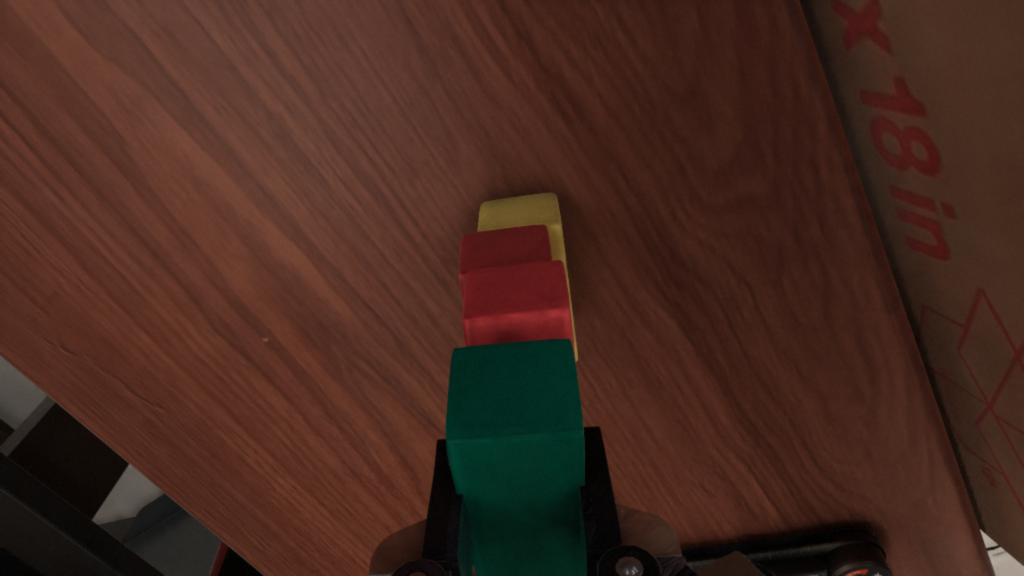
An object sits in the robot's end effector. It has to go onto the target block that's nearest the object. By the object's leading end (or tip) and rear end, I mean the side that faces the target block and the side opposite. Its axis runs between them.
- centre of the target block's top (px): (526, 404)
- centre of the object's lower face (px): (520, 423)
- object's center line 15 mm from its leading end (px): (523, 470)
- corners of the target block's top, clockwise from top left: (458, 320), (572, 308), (585, 476), (488, 484)
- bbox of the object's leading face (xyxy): [451, 336, 577, 493]
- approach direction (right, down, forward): [-0.01, -0.50, 0.87]
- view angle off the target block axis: 40°
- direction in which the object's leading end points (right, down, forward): [-0.03, -0.62, 0.79]

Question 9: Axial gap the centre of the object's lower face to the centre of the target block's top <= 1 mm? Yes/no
no
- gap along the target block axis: 10.2 mm
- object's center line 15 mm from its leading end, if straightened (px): (522, 464)
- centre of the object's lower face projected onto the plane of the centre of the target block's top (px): (520, 398)

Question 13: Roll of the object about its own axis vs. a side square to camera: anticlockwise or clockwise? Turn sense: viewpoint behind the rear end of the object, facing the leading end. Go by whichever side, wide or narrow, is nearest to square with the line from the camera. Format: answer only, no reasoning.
anticlockwise

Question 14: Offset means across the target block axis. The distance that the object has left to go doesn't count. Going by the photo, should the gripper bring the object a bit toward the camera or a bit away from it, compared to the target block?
A bit away from the camera, 2.0 mm.

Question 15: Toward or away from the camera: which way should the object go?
Away from the camera

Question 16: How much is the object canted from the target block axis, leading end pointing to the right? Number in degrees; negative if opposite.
-1

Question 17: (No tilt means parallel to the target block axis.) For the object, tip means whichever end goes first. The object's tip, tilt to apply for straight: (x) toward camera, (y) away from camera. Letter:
y

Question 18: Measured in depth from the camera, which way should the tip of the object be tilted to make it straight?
Away from the camera

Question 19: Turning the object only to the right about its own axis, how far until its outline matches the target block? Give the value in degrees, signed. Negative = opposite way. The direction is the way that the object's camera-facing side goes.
-1
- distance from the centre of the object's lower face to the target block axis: 2.7 mm
